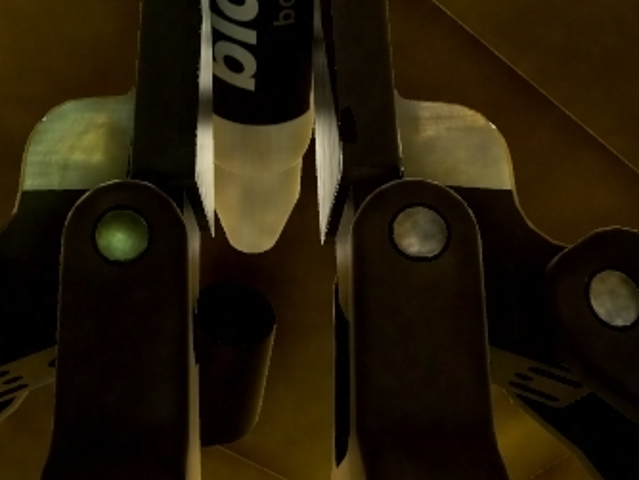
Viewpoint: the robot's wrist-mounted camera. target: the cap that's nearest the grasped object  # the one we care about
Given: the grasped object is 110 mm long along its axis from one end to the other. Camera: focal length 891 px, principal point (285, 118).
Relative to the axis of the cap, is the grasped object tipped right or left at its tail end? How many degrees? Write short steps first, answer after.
Leading end at (252, 236)
30 mm back along its center line: (257, 83)
If it were straight, that would be at (293, 83)
The difference has a component of 34.1 px left
At about 6.81 px/mm, that's 34.1 / 6.81 = 5.0 mm
Its tail end leans asin(5.0 / 30) = 10° that way, so its leading end points right
So: 10 degrees left
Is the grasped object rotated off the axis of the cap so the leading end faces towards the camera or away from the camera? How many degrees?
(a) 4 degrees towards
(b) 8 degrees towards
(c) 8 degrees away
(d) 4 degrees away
d
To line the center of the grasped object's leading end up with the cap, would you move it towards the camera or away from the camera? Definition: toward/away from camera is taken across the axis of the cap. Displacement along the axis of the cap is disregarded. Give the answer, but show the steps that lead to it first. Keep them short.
Leading end at (252, 236), cap at (233, 313)
Gap along the axis ≈ 15.8 mm
Pushed straight in, it lands at (234, 304)
Its miss has a component of 9.6 px away from the camera
Scale that way ≈ 4.11 px/mm
Offset = 9.6 / 4.11 = 2.3 mm
So: Towards
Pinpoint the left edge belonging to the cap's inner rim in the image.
(192, 302)
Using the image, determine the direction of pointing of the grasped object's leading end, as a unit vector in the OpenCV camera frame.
[-0.05, 0.82, 0.57]
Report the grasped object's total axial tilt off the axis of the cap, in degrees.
10
